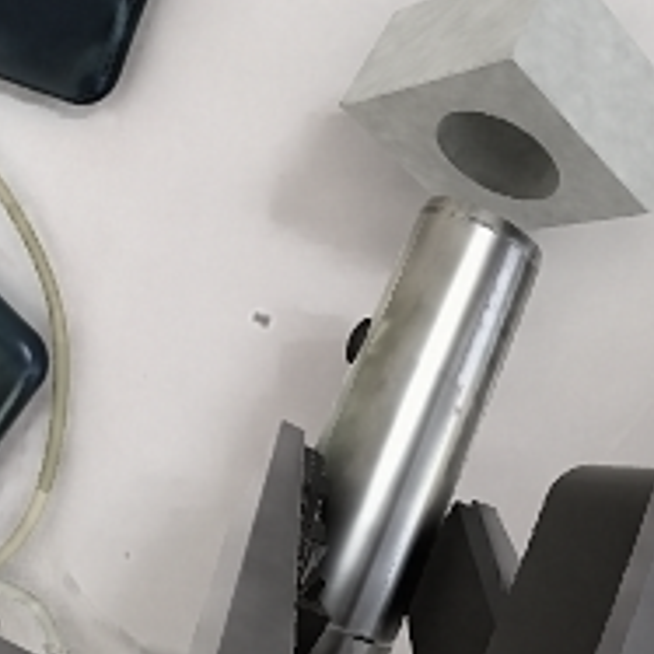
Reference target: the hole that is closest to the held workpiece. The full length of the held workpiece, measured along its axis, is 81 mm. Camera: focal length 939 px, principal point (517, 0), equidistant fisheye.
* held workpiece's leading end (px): (484, 232)
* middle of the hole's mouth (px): (497, 157)
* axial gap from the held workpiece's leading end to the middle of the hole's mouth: 14 mm
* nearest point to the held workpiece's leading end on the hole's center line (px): (468, 224)

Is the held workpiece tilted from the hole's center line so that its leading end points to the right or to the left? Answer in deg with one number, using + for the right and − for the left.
0

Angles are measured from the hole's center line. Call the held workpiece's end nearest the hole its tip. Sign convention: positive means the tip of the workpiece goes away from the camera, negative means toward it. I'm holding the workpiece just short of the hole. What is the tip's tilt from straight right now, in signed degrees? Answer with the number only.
-9

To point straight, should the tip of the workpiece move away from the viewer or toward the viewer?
away

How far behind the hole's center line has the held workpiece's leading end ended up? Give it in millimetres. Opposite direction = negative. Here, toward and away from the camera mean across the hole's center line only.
0

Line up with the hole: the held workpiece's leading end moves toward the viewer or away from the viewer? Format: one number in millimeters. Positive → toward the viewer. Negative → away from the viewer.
0
